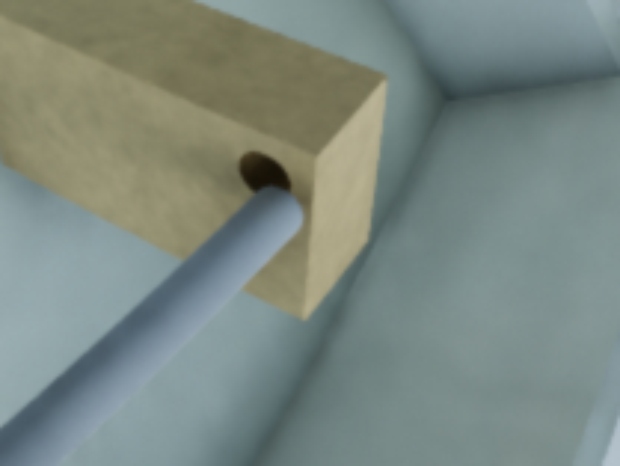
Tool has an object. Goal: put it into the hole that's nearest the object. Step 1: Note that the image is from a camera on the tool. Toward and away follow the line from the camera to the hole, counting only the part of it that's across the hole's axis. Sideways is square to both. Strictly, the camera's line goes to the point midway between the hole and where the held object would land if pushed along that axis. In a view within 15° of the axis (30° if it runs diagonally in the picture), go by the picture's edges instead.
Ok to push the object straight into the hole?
Not yet. Swing the object's tail end 2.8° to the right and 3.8° nearer to the camera, pivoting on its leading end. Move the object 6.6 mm to the left. Then push it straight in.
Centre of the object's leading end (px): (284, 204)
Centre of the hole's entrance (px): (264, 176)
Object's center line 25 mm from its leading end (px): (205, 282)
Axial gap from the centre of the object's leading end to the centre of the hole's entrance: 1.7 mm
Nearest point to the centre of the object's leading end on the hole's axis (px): (260, 181)
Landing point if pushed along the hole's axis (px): (288, 199)
